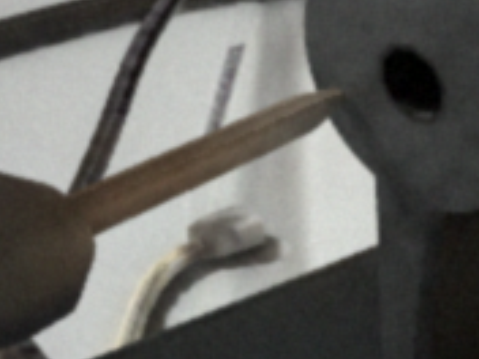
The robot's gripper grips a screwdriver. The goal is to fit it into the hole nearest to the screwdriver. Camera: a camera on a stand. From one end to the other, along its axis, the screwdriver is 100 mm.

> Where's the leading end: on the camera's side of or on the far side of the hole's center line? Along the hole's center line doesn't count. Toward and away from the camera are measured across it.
far side
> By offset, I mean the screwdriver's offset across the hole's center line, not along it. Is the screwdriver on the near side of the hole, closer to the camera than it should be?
No
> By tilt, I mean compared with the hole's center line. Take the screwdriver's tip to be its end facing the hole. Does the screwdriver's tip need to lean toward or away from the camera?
It needs to lean toward the camera.
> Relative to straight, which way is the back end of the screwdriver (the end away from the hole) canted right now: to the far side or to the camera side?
Camera side
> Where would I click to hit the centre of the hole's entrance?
(411, 84)
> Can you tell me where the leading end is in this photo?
(341, 95)
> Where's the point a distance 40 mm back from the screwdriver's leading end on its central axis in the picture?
(20, 246)
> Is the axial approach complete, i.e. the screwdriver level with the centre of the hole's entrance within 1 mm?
yes
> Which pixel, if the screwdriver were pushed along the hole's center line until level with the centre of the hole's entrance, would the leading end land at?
(342, 95)
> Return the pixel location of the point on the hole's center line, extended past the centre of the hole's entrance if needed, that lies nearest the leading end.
(411, 84)
